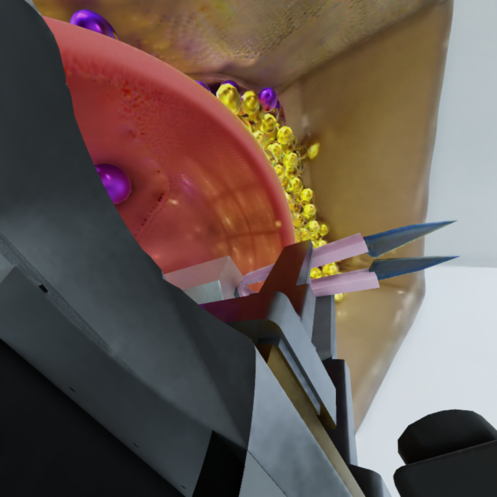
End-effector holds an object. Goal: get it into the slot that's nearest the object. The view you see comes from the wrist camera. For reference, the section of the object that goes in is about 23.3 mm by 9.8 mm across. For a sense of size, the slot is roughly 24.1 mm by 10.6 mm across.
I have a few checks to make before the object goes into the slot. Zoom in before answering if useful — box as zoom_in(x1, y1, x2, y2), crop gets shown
zoom_in(180, 200, 370, 390)
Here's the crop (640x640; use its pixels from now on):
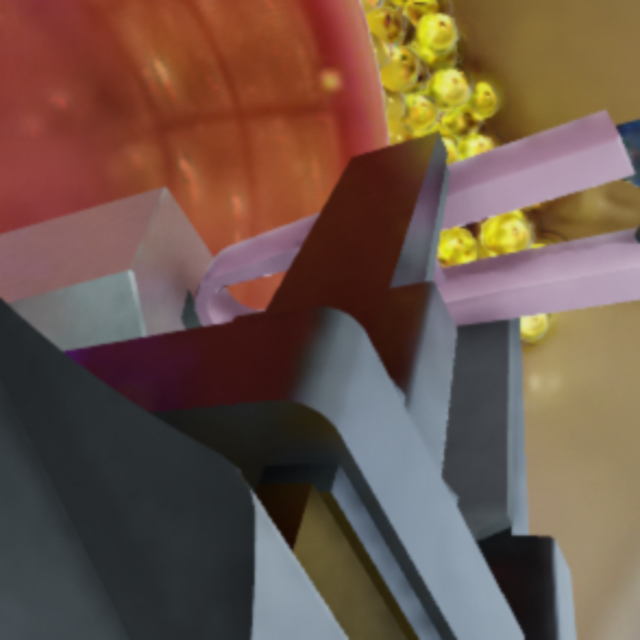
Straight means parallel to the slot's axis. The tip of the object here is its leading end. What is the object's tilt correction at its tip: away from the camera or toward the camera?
The tip needs 17° toward the camera.
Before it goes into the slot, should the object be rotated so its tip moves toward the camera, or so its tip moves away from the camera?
It should be rotated so its tip moves toward the camera.
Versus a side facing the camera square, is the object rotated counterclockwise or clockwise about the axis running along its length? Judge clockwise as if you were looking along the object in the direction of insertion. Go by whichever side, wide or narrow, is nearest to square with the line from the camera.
Counterclockwise
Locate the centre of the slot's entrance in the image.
[206, 353]
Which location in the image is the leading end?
[207, 308]
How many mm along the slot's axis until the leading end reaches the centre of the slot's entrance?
1.9 mm
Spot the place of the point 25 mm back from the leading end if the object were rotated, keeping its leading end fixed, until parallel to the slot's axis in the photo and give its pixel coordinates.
[329, 277]
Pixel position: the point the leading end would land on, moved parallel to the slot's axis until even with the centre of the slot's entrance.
[198, 310]
